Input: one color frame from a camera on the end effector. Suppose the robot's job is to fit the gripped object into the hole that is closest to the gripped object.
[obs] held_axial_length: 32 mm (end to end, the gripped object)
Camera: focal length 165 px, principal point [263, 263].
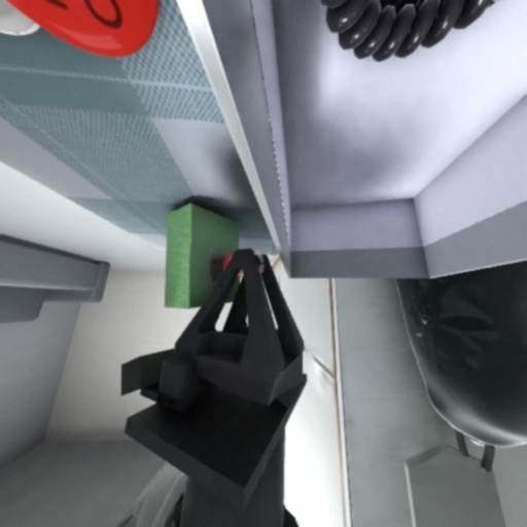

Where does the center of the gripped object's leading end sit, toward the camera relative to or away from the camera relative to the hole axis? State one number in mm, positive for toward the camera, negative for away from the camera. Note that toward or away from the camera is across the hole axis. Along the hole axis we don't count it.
6
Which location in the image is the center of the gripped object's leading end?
[231, 266]
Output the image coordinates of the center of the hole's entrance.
[220, 267]
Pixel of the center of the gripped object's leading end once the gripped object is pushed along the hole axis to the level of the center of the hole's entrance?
[215, 268]
